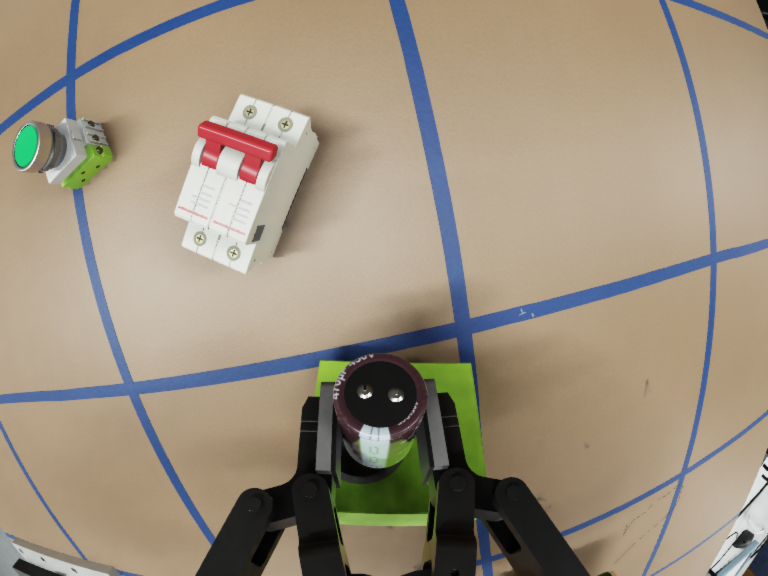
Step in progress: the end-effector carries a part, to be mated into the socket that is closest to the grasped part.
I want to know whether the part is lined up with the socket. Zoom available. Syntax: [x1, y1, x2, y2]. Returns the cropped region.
[250, 320, 450, 520]
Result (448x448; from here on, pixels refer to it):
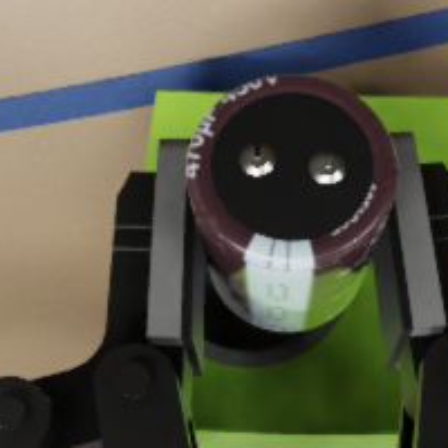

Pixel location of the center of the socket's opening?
(249,271)

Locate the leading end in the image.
(286,259)

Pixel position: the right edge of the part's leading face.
(363,255)

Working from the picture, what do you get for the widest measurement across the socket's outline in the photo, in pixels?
169 px

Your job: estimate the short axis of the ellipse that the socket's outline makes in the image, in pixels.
152 px

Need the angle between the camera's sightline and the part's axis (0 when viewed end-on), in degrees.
16°

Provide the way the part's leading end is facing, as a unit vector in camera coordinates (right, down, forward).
[-0.03, 0.63, 0.78]

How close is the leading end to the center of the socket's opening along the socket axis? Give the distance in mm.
11.9 mm

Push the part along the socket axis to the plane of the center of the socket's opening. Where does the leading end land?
(286,280)

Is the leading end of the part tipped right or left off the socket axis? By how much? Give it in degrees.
0°

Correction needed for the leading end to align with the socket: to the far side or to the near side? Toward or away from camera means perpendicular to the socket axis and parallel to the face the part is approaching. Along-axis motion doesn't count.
Far side

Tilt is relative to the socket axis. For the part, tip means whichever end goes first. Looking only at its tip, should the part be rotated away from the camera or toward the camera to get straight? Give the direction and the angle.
Toward the camera, 7°
